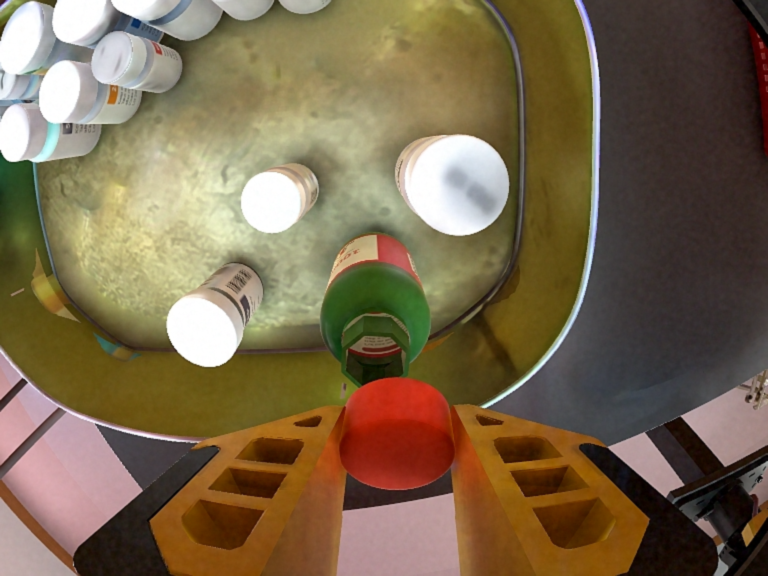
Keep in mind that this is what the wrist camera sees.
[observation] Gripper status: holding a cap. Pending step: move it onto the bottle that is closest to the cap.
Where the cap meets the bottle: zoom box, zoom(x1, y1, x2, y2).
zoom(290, 270, 490, 470)
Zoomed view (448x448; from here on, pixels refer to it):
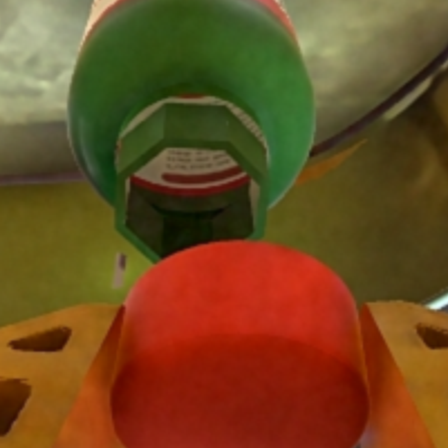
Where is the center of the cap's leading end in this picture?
(239, 327)
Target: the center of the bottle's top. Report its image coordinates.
(190, 207)
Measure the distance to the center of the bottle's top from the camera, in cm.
11.7 cm
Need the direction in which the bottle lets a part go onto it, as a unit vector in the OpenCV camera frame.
[-0.03, -0.36, 0.93]
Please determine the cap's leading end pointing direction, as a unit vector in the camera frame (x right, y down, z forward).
[0.03, -0.44, 0.90]
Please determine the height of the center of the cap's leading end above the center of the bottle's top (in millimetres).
22
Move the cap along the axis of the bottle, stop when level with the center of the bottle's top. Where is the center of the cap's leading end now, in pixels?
(230, 225)
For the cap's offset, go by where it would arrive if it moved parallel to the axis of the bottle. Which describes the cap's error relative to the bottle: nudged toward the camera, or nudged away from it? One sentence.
It's nudged away from the camera.
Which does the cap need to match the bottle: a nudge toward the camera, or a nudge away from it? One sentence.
It needs a nudge toward the camera.
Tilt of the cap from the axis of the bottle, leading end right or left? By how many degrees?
4° right
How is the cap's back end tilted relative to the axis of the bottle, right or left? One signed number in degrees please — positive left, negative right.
4
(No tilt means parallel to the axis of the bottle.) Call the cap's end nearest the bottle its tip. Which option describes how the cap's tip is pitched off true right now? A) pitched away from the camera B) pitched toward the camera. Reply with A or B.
B
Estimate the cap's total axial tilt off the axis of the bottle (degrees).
6
